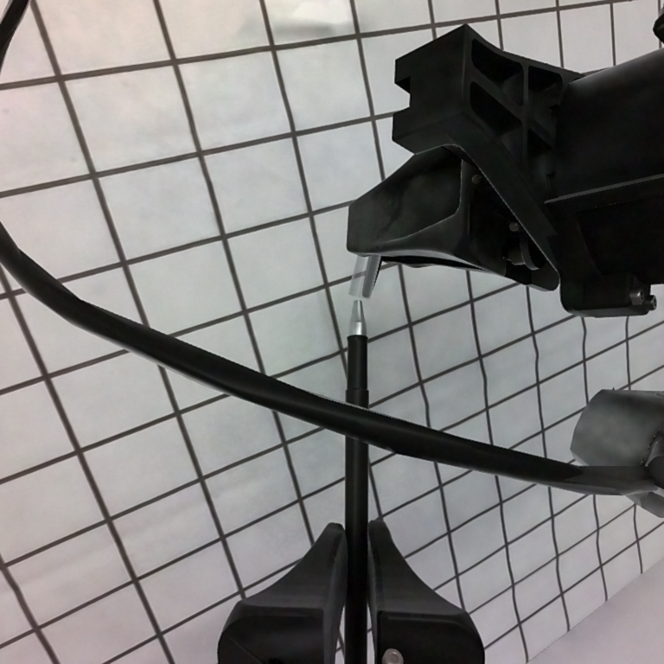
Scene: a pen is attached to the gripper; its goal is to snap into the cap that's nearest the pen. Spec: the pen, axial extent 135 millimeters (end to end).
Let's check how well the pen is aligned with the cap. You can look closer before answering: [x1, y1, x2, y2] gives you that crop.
[300, 270, 400, 370]
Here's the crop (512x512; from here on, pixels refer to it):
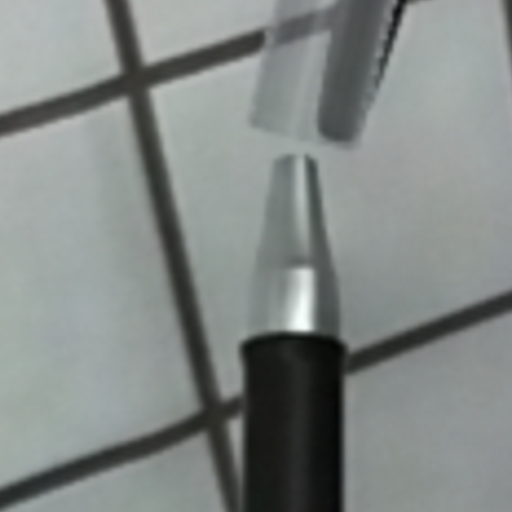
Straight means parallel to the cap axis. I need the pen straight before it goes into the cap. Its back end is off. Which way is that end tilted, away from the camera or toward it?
Toward the camera.
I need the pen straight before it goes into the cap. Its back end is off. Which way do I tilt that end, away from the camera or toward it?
Away from the camera.
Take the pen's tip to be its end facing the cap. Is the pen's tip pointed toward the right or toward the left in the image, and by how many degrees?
Toward the left, 12.6°
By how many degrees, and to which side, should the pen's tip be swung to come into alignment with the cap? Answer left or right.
12.6 degrees, right
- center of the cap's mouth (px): (301, 139)
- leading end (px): (294, 159)
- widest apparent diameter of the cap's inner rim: 108 px
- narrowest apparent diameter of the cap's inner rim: 1 px
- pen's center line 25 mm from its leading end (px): (292, 465)
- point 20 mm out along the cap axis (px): (245, 372)
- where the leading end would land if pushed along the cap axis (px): (298, 139)
